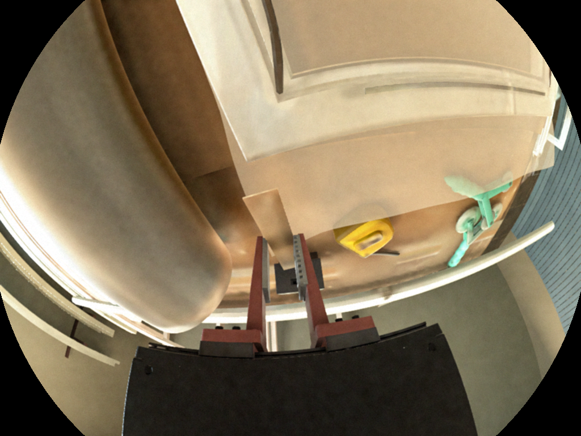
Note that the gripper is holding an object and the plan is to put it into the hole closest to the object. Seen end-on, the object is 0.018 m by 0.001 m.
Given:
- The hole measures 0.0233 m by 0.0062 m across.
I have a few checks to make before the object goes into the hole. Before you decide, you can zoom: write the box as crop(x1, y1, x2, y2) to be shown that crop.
crop(250, 210, 350, 310)
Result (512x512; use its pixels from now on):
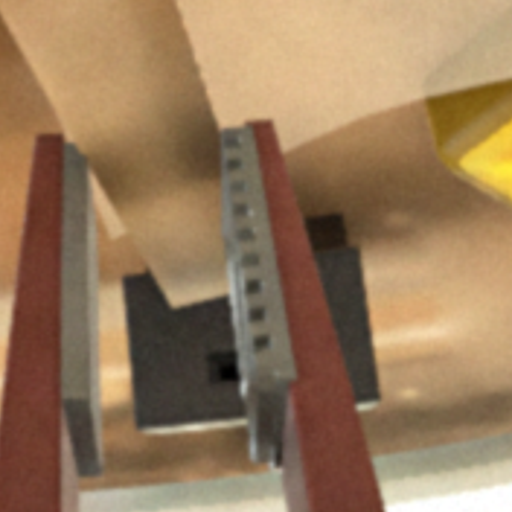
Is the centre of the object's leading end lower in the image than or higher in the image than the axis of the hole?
Higher
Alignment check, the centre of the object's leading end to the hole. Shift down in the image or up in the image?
Down
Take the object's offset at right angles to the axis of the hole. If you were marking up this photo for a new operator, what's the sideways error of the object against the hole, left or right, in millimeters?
Left, 6.4 mm
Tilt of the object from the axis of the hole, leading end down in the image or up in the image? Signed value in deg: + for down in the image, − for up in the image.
+12
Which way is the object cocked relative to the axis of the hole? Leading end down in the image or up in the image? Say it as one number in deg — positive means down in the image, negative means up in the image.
+12
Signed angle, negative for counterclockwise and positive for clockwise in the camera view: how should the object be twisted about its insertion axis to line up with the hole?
7°
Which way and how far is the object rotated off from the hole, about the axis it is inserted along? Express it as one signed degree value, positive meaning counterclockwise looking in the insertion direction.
+7°
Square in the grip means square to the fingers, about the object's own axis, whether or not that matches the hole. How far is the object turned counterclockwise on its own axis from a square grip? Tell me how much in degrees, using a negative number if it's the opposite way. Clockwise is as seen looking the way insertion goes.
+7
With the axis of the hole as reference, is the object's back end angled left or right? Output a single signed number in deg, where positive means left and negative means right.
+4
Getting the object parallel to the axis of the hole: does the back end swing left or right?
Right
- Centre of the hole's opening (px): (264, 362)
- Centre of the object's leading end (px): (221, 293)
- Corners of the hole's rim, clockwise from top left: (205, 353), (319, 339), (323, 369), (209, 383)
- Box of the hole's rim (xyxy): [205, 339, 323, 383]
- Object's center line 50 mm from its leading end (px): (163, 168)
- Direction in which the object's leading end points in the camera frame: [0.17, 0.55, 0.82]
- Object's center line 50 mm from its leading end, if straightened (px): (190, 238)
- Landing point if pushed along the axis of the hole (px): (232, 313)
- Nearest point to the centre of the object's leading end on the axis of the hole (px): (257, 348)
